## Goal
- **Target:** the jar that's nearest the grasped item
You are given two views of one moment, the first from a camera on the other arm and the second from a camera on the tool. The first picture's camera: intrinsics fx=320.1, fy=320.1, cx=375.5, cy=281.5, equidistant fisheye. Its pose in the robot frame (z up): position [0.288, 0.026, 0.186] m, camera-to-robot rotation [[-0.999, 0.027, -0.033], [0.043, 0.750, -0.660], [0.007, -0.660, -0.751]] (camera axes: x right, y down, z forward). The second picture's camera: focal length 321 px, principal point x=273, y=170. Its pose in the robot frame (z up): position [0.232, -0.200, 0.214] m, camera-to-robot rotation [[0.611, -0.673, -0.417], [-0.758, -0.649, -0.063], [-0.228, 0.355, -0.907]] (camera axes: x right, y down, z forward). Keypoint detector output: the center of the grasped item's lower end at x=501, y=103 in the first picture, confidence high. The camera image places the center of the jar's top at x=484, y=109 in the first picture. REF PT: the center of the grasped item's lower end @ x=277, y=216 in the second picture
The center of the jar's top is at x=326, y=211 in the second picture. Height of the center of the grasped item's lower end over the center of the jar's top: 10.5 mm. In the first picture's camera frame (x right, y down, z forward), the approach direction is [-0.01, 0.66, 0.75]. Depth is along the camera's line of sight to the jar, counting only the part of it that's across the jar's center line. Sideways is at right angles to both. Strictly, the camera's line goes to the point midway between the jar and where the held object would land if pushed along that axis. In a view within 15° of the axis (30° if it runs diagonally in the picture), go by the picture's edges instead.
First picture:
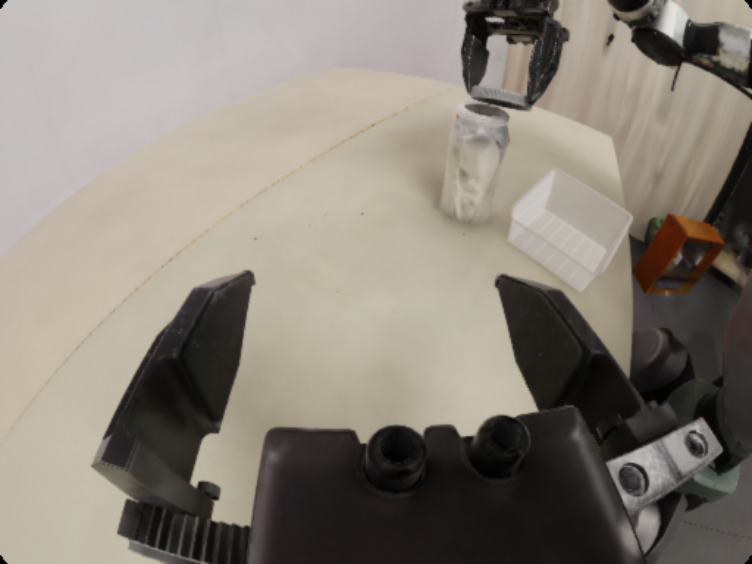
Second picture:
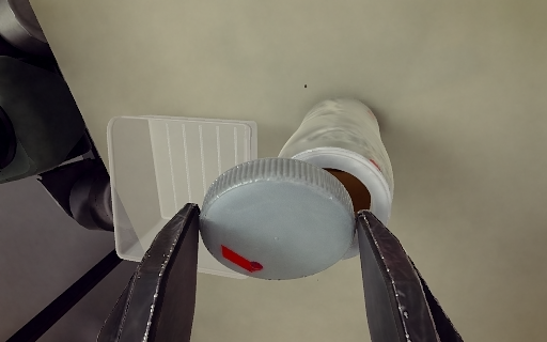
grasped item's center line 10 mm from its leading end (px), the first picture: x=502, y=92
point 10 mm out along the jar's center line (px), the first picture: x=485, y=98
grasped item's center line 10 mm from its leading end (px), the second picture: x=276, y=239
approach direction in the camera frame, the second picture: [0.23, -0.35, 0.91]
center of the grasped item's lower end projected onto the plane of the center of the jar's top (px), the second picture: x=283, y=203
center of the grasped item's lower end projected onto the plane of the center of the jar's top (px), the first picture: x=498, y=115
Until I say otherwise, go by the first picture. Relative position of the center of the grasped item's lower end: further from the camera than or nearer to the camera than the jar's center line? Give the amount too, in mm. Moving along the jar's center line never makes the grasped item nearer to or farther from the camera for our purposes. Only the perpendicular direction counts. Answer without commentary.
8.8 mm nearer
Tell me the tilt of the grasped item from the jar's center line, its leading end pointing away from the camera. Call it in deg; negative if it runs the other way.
-20
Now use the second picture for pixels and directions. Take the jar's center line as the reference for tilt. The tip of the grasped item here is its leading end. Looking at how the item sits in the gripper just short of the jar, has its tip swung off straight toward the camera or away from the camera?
Its tip has swung 15° toward the camera.
